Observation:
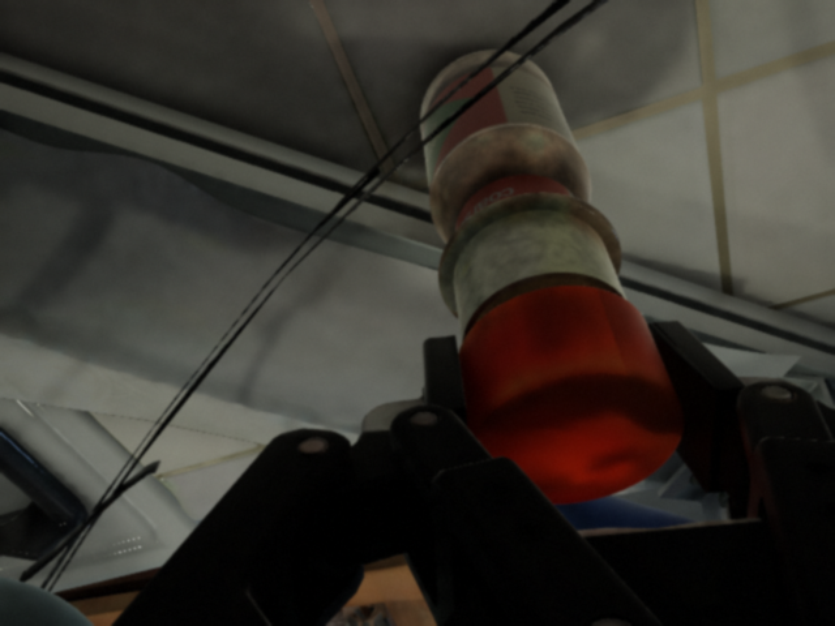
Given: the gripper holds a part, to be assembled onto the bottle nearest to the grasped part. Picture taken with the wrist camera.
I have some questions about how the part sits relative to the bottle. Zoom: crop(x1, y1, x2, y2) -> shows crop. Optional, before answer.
crop(340, 150, 700, 510)
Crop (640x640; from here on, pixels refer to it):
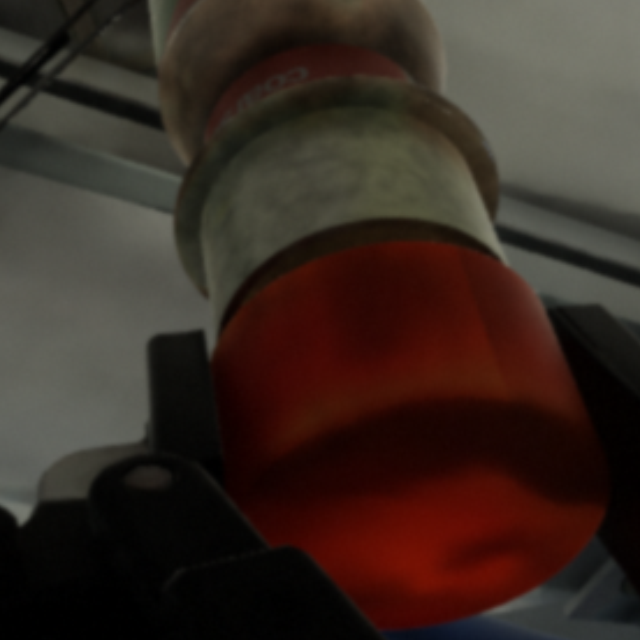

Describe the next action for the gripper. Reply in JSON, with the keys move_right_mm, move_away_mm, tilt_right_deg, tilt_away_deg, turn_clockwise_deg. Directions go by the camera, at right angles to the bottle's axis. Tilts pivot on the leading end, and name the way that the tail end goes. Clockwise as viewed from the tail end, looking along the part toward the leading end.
{"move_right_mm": 0.0, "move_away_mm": -3.5, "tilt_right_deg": 0, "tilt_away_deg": -2, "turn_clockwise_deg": 0}

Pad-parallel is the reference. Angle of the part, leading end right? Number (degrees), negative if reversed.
-1

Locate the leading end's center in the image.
[376, 368]

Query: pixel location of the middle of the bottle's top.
[368, 337]

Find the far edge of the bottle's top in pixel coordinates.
[394, 434]

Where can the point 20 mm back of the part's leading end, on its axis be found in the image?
[411, 495]

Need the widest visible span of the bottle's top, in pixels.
309 px

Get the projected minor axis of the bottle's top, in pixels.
216 px

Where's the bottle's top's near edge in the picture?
[337, 223]

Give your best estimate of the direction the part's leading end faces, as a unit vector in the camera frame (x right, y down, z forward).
[-0.06, -0.68, 0.73]

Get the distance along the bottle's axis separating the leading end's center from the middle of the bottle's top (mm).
2.2 mm

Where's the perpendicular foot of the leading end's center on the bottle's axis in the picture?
[371, 349]

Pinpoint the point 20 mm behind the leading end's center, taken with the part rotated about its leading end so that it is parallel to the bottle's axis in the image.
[409, 491]

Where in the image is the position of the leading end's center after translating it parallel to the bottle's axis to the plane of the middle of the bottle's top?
[373, 355]
